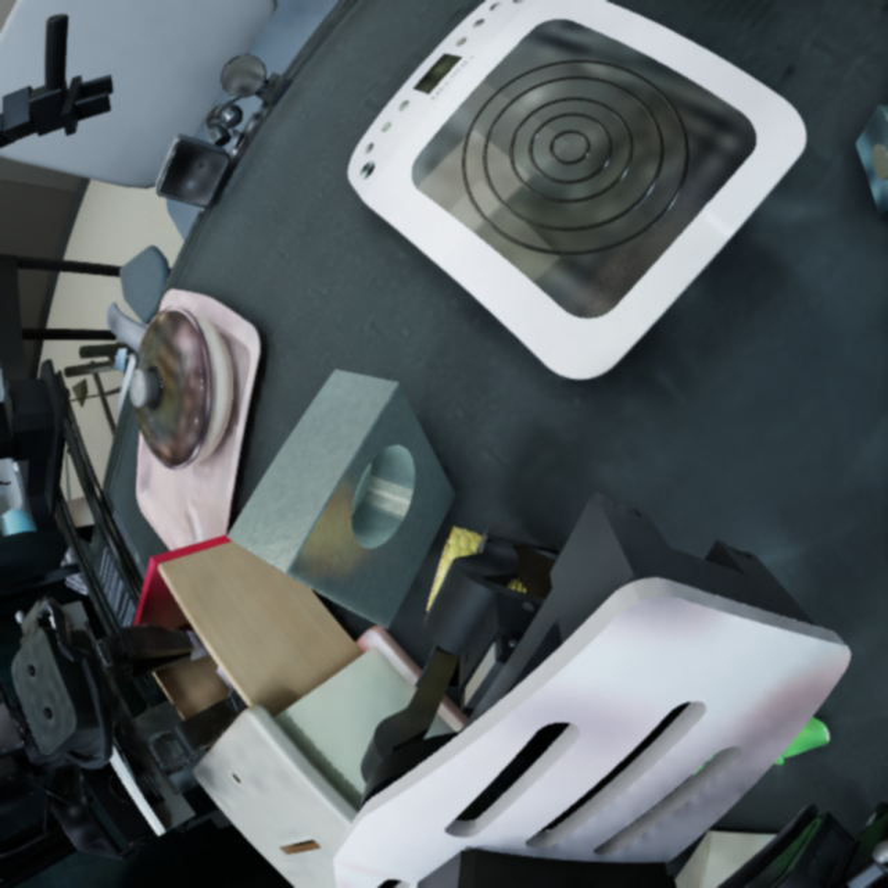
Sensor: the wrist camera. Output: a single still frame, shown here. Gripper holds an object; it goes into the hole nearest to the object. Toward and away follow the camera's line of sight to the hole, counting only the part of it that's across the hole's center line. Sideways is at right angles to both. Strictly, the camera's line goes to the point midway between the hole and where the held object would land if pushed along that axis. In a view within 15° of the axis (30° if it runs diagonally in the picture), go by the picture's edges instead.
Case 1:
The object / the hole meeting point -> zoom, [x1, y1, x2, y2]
[220, 370, 540, 690]
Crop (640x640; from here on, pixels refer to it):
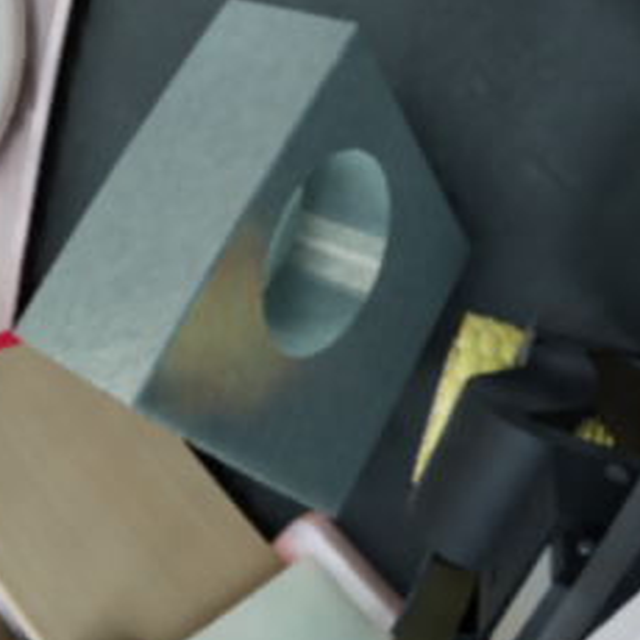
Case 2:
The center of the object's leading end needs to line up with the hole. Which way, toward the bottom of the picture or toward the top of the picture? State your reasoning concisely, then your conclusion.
Leading end at (434, 409), hole at (331, 255)
Gap along the axis ≈ 25.9 mm
Pushed straight in, it lands at (320, 361)
Its miss has a component of 103.0 px toward the bottom of the picture
Scale that way ≈ 5.18 px/mm
Offset = 103.0 / 5.18 = 19.9 mm
So: Up
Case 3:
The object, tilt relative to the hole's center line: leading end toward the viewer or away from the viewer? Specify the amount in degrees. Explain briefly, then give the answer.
If it were straight, the object would be seen about 69° from end-on
It's seen about 89° from end-on
Its back end leans 89 - 69 = 20° away from the viewer, so its leading end points toward the viewer
So: 20° toward
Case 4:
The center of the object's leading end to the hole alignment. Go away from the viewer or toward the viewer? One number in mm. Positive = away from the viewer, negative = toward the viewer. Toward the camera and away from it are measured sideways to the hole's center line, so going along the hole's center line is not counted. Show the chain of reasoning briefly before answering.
Leading end at (434, 409), hole at (331, 255)
Gap along the axis ≈ 25.9 mm
Pushed straight in, it lands at (320, 361)
Its miss has a component of 29.0 px away from the viewer
Scale that way ≈ 2.57 px/mm
Offset = 29.0 / 2.57 = 11.3 mm
So: -11.3
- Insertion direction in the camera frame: [-0.87, -0.24, 0.43]
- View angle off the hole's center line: 60°
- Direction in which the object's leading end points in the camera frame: [-0.96, -0.26, 0.08]
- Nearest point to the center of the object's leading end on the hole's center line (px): (452, 298)
